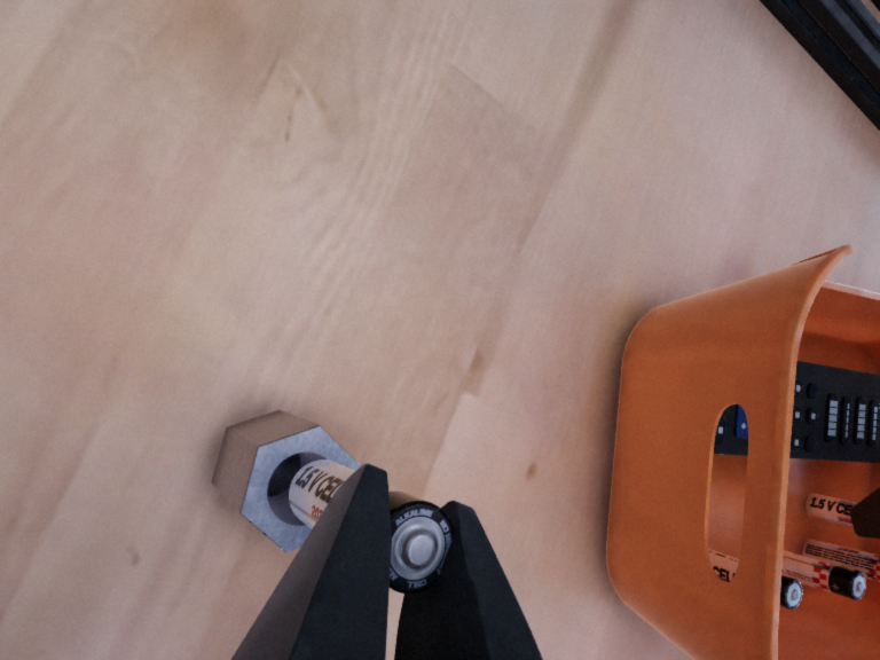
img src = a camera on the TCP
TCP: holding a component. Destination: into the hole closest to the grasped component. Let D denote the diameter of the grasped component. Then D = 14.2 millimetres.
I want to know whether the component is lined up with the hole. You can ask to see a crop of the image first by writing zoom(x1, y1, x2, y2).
zoom(200, 370, 440, 610)
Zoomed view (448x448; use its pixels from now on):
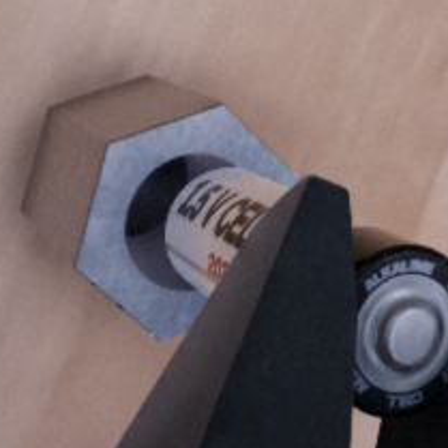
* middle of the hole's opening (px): [193, 221]
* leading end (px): [222, 227]
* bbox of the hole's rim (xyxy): [124, 153, 258, 291]
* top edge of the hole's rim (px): [193, 153]
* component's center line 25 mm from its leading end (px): [300, 272]
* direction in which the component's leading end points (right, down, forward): [-0.47, 0.04, 0.88]
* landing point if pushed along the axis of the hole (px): [200, 212]

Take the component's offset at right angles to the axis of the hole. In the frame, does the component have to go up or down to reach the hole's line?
It has to go down in the frame.

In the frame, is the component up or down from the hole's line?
It's up from the line in the frame.

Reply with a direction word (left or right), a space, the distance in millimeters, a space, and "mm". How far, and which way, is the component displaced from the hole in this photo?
right 0.9 mm

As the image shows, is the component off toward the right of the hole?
Yes

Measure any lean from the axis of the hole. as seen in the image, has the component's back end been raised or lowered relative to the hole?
it's been raised.

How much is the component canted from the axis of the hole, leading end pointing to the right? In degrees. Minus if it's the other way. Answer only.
+0.8
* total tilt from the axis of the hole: 2.1°
